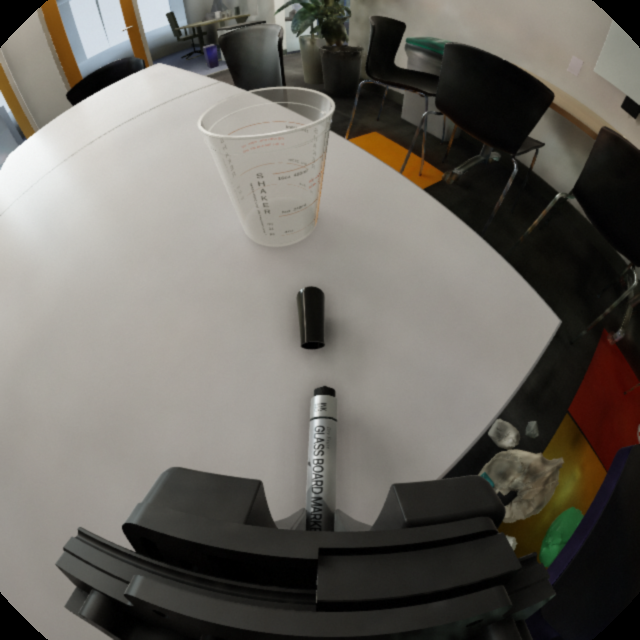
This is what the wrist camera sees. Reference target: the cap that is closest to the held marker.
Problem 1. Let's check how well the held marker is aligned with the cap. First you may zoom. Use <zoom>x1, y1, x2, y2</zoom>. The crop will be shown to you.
<zoom>240, 320, 400, 480</zoom>
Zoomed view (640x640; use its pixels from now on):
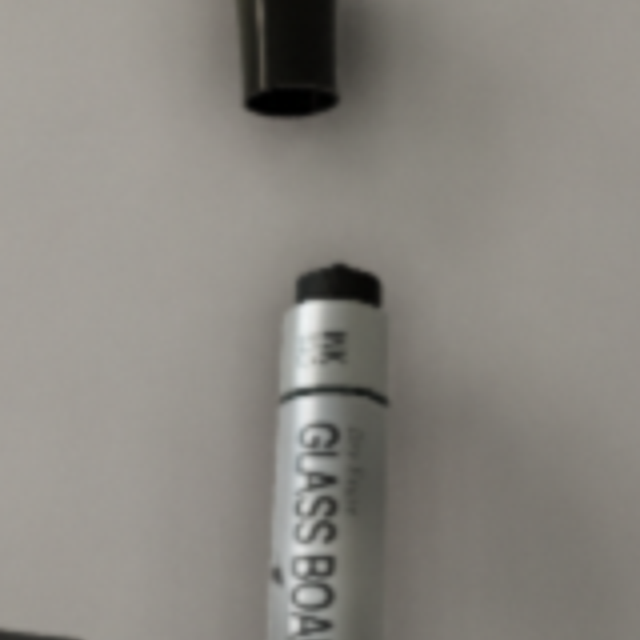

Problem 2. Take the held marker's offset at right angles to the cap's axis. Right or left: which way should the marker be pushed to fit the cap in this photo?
It should be pushed to the left.

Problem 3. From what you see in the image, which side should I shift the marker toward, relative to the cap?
The left

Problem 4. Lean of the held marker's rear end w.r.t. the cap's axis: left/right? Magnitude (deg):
Left, 5°

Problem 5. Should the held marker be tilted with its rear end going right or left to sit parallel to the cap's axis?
Right

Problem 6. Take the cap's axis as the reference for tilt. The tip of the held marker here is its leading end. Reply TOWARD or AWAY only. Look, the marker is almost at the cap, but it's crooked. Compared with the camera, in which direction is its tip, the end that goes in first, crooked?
AWAY

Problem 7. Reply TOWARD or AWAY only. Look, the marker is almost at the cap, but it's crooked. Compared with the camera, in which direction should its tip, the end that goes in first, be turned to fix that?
TOWARD
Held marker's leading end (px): (339, 263)
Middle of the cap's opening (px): (291, 102)
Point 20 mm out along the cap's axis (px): (297, 221)
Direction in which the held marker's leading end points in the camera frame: [0.04, -0.78, 0.62]
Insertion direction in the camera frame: [-0.06, -0.91, 0.41]
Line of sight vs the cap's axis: 71°
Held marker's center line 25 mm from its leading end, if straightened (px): (349, 423)
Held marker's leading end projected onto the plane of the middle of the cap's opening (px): (329, 95)
